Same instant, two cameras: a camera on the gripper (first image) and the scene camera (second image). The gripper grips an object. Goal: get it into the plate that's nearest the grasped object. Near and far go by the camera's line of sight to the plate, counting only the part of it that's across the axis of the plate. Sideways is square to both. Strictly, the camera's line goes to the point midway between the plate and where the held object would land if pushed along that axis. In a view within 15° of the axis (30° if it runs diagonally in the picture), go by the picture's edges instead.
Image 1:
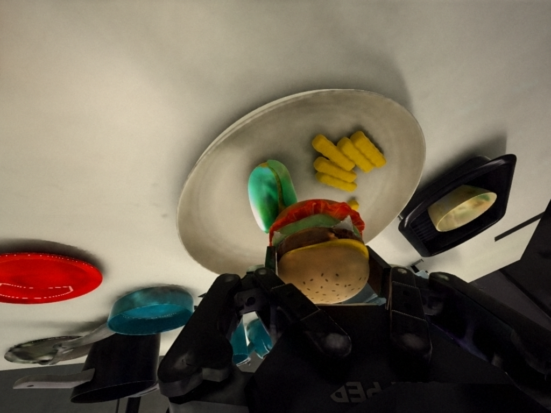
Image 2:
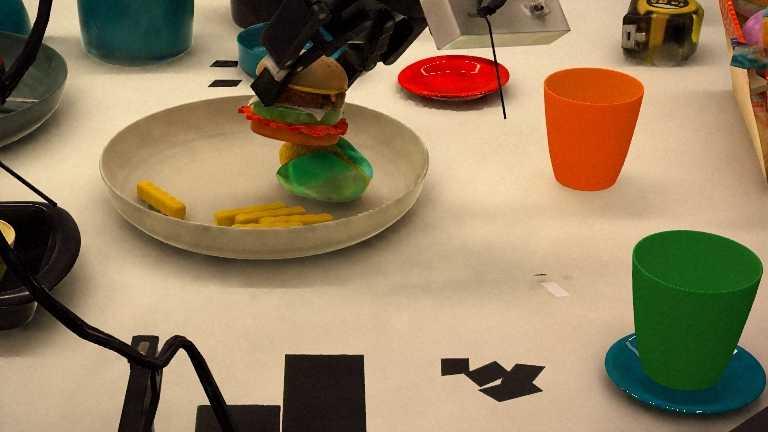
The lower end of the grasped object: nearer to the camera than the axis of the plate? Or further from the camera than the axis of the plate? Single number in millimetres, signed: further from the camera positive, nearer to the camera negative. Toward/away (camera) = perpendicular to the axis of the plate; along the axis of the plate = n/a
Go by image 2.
-11
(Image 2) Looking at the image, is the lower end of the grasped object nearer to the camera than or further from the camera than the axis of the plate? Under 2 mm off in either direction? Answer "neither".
Nearer
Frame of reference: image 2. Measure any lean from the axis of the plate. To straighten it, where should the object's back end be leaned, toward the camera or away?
It should be leaned toward the camera.
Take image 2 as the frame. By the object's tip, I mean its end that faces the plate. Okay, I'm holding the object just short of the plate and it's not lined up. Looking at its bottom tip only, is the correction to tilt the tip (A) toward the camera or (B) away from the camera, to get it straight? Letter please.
B
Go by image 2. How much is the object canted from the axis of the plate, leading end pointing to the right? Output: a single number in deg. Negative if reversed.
-8
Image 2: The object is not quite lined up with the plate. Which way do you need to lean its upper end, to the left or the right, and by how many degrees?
To the left, 8°
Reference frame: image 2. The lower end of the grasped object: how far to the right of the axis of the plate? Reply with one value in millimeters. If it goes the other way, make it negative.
21
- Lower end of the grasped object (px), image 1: (312, 224)
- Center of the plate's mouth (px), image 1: (308, 222)
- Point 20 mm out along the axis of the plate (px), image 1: (315, 237)
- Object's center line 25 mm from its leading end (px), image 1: (316, 249)
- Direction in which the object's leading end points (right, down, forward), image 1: [-0.01, -0.75, 0.66]
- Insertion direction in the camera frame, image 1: [-0.25, -0.69, 0.68]
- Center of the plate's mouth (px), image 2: (266, 155)
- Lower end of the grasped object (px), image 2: (294, 135)
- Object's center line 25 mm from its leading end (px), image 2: (298, 102)
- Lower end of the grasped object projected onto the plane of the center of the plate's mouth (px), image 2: (294, 160)
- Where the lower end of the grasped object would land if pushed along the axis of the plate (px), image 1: (304, 207)
